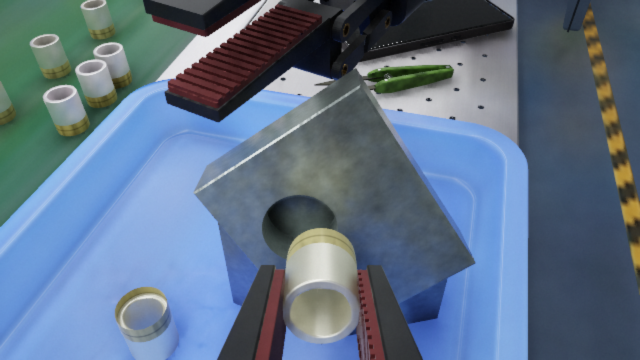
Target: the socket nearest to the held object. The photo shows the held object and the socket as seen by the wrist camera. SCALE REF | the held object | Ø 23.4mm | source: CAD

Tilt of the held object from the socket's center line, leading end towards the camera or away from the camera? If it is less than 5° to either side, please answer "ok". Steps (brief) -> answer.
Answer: Leading end at [321, 257]
30 mm back along its center line: [321, 313]
If it were straight, that would be at [321, 312]
The difference has a component of 0.7 px away from the camera
At about 2.79 px/mm, that's 0.7 / 2.79 = 0.3 mm
Its back end leans asin(0.3 / 30) = 1° that way, so its leading end points towards the camera
Answer: ok

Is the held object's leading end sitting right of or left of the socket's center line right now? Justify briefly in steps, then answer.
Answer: Leading end at [321, 257], socket at [299, 229]
Gap along the axis ≈ 15.9 mm
Pushed straight in, it lands at [321, 234]
Its miss has a component of 21.6 px right
Scale that way ≈ 2.71 px/mm
Offset = 21.6 / 2.71 = 8.0 mm
Answer: Right

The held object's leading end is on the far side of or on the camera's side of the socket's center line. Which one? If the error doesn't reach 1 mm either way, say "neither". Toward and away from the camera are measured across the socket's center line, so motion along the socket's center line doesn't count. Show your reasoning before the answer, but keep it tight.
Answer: Leading end at [321, 257], socket at [299, 229]
Gap along the axis ≈ 15.9 mm
Pushed straight in, it lands at [321, 234]
Its miss has a component of 4.3 px away from the camera
Scale that way ≈ 2.37 px/mm
Offset = 4.3 / 2.37 = 1.8 mm
Answer: Far side

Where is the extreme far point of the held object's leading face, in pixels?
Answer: [320, 285]

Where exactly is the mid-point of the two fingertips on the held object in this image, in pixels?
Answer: [321, 303]

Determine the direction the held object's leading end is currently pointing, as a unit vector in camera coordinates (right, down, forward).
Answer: [0.01, -0.41, 0.91]

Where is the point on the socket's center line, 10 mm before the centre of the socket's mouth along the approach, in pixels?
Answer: [298, 243]

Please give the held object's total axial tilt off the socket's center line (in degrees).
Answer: 1°
